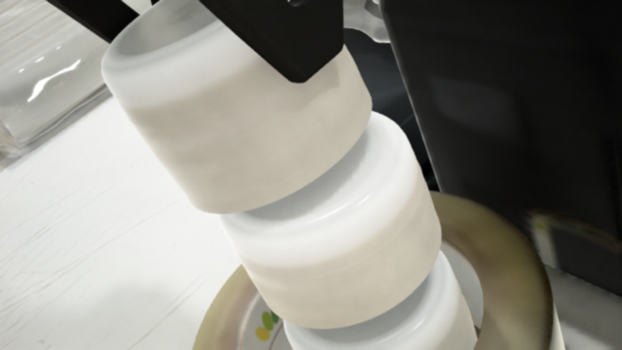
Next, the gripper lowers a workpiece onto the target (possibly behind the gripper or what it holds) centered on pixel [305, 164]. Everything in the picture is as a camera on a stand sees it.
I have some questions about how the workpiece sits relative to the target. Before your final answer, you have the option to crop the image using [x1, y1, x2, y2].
[90, 0, 430, 340]
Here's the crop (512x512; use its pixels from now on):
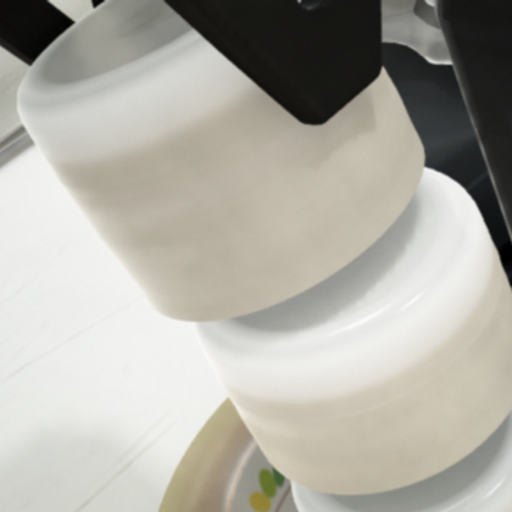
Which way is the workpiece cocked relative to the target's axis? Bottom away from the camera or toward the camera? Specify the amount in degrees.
toward, 3°
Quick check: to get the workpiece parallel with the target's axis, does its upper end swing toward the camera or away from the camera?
toward
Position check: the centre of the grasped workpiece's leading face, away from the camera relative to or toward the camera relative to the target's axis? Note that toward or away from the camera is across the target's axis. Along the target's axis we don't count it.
away
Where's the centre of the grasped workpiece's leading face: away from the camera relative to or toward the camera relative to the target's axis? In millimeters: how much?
away, 7 mm
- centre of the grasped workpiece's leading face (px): [278, 211]
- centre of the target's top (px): [325, 247]
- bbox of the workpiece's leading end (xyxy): [142, 117, 424, 321]
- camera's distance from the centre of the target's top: 16.4 cm
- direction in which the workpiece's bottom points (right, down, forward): [0.43, 0.74, 0.52]
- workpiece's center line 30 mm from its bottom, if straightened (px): [202, 58]
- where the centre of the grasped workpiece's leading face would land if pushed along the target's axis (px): [292, 238]
